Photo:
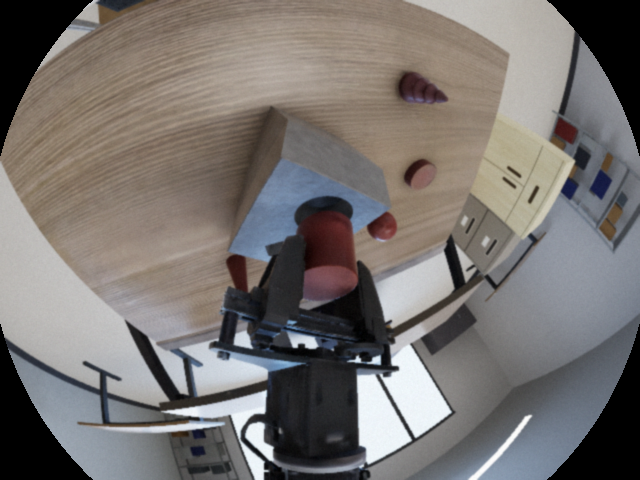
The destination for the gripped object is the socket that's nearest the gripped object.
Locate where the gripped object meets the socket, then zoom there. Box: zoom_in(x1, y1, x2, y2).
zoom_in(250, 150, 400, 300)
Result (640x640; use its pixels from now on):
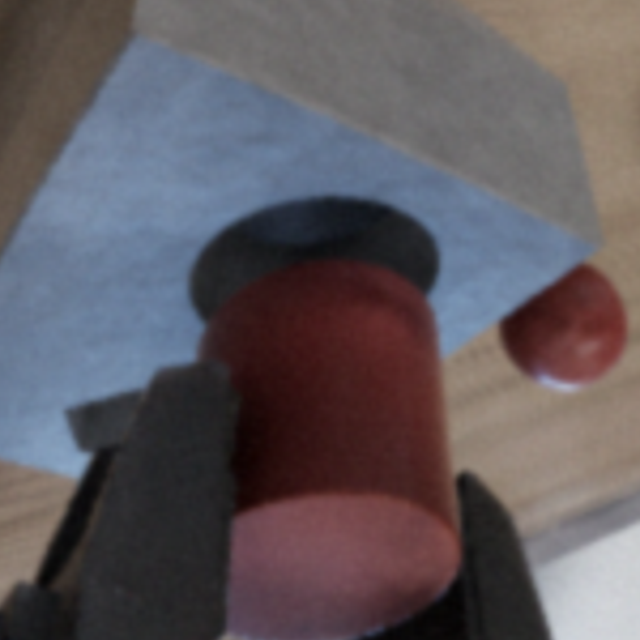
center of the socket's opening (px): [311, 282]
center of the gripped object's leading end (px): [315, 352]
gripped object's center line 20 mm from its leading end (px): [317, 455]
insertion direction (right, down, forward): [0.00, -0.87, 0.49]
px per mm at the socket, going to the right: 6.5
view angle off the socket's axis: 54°
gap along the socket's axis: 8 mm
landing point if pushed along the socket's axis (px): [314, 308]
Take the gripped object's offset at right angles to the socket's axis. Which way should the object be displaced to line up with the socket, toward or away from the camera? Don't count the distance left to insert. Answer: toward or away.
toward
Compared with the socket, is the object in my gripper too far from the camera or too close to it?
It's too far from the camera.
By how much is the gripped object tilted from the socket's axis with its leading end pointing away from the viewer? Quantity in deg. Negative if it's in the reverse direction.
11
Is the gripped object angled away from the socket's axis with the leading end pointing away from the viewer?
yes
